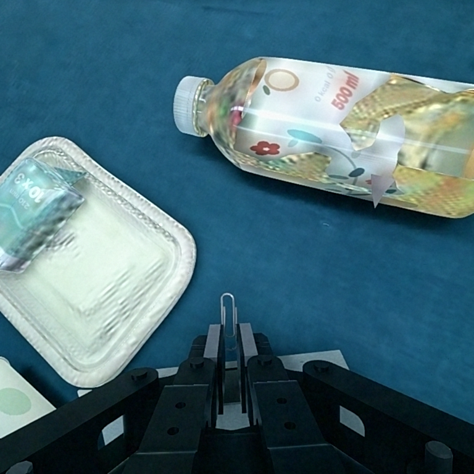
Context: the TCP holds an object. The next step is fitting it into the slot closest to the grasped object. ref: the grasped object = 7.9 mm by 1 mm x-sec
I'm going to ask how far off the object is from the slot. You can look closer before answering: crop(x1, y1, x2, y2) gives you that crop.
crop(180, 290, 290, 400)
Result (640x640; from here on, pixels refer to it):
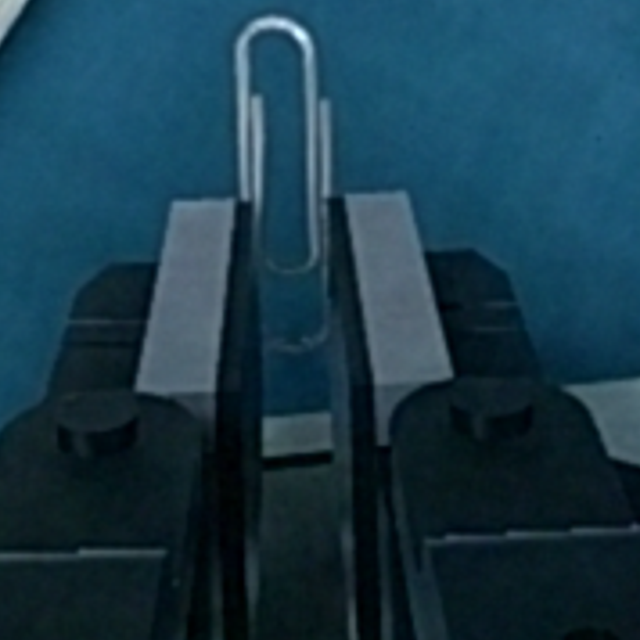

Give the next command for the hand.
Swing the object's tail end 8° left, pivoting on its leading end. Twist it 9° counterclockwise, as seen from its tail end. Shift the object 2.3 mm left and 4.8 mm away from the camera. Then push it straight in.

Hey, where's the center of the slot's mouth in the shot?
[282, 462]

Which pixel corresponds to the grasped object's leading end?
[291, 353]

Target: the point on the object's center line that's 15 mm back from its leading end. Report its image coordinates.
[286, 178]

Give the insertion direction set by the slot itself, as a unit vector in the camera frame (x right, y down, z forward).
[0.16, 0.98, 0.09]

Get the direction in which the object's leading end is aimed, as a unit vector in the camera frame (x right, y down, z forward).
[0.03, 1.00, 0.09]

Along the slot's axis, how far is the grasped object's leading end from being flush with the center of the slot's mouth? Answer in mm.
11.6 mm

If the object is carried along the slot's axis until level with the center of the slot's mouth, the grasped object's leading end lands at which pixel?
[314, 484]

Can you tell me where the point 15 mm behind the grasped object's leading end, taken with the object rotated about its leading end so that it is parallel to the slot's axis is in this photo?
[262, 180]

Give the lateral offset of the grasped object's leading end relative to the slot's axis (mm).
5.4
